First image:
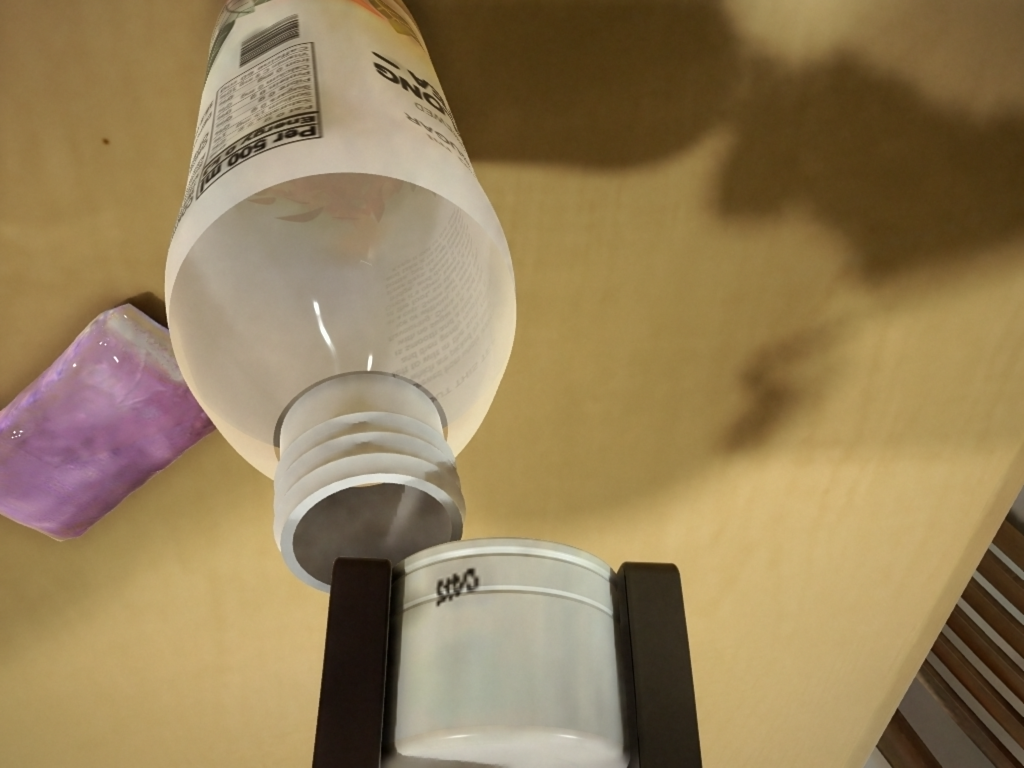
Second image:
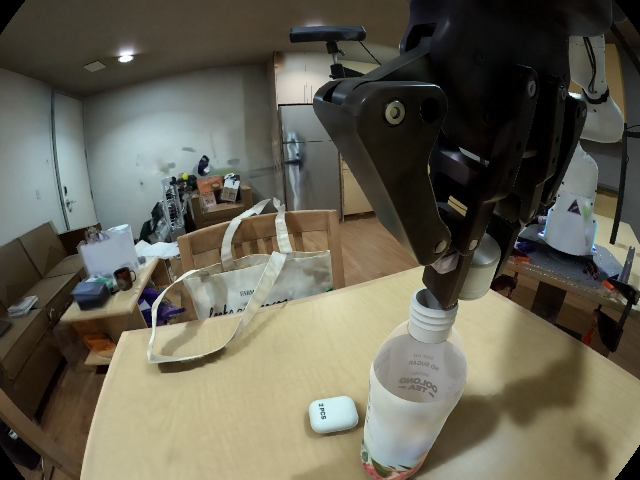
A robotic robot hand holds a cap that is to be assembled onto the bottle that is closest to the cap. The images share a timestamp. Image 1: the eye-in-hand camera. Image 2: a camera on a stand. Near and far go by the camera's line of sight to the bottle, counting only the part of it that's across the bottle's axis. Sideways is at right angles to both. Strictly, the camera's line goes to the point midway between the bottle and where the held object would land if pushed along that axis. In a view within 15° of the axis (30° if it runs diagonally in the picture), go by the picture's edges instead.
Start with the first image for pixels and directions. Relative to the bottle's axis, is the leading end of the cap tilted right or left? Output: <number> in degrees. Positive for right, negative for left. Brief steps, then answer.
Leading end at (501, 590)
20 mm back along its center line: (502, 744)
If it were straight, that would be at (535, 725)
The difference has a component of 33.7 px left
At about 8.33 px/mm, that's 33.7 / 8.33 = 4.0 mm
Its rear end leans asin(4.0 / 20) = 12° that way, so its leading end points right
Final answer: 12

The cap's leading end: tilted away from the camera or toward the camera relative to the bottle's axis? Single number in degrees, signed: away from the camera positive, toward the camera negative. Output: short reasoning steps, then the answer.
If it were straight, the cap would be seen about 53° from end-on
It's seen about 66° from end-on
Its rear end leans 66 - 53 = 13° away from the camera, so its leading end points toward the camera
Final answer: -13

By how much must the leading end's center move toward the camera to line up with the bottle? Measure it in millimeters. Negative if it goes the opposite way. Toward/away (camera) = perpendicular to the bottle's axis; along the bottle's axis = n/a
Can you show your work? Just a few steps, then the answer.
The first image: leading end at (501, 590), bottle at (373, 539)
The second image: leading end at (462, 278), bottle at (435, 298)
Let g be the gap along the axis, d the offset away from the first image's camera, and s the offset to the right in the first image
s ≈ 15.9 mm
In the first image it looks 9.2 mm out along the axis: 0.75 g + 0.66 d - 0.06 s = 9.2
In the second image it looks 12.8 mm out along the axis: 0.85 g - 0.31 d + 0.42 s = 12.8
Solving: g = 9.1 mm, d = 5.1 mm
Final answer: 5.1
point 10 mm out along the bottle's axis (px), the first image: (380, 597)
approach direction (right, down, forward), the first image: [-0.21, -0.61, 0.76]
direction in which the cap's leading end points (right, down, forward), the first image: [-0.01, -0.79, 0.61]
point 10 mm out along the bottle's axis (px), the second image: (438, 281)
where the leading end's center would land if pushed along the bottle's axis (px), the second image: (460, 292)
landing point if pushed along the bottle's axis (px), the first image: (489, 540)
